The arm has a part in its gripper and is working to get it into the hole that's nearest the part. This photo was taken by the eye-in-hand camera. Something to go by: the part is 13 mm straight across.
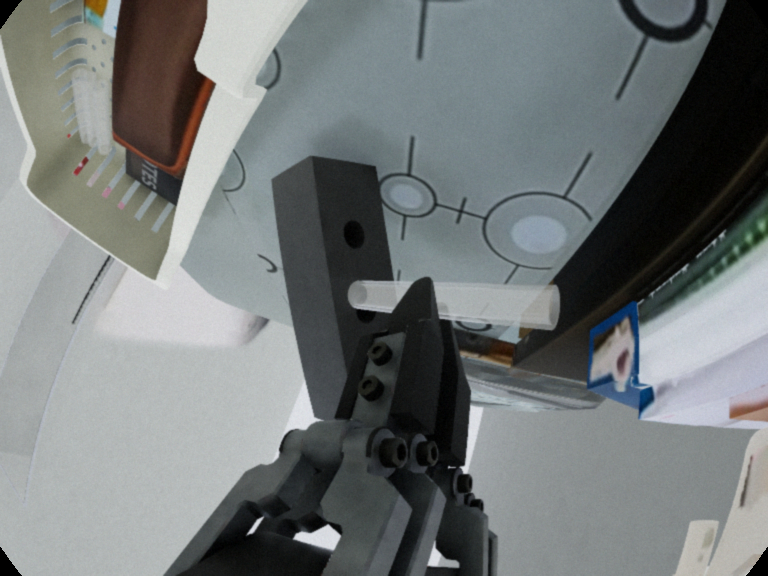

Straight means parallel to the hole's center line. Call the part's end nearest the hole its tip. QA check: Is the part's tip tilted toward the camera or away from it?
The tip is tilted 7° away from the camera.
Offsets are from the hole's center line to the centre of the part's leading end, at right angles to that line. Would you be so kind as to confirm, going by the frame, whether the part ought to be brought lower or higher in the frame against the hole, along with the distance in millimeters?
Lower, 6.9 mm
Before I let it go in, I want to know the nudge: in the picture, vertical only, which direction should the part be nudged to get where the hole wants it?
Down
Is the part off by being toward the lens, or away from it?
Toward the lens, 6.4 mm.
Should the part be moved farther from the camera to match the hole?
Yes
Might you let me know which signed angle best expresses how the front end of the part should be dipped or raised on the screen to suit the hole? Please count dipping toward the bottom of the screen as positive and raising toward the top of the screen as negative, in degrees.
+5°
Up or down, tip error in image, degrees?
Up 5°
